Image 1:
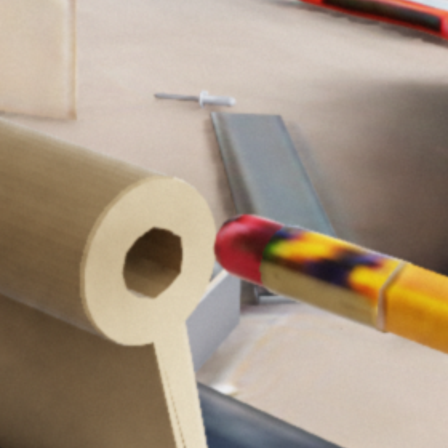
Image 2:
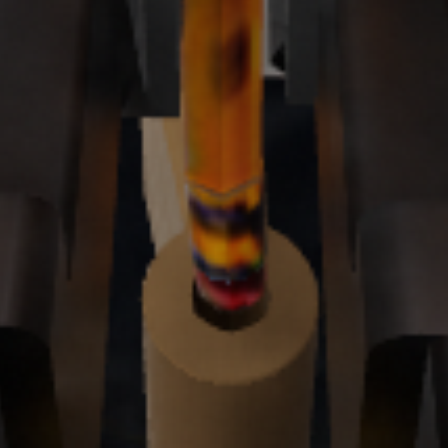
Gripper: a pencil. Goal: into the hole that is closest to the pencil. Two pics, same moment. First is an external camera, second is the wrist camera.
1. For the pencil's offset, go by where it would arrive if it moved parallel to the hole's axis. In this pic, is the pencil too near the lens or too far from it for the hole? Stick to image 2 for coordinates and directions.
Too near

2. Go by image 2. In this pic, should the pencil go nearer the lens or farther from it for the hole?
Farther
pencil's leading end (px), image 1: [231, 240]
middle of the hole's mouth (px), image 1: [154, 263]
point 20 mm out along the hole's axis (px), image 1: [282, 312]
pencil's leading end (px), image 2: [230, 288]
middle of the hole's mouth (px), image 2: [230, 296]
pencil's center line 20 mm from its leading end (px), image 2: [227, 179]
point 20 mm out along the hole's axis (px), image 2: [231, 196]
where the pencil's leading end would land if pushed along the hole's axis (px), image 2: [230, 347]
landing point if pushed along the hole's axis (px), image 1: [154, 212]
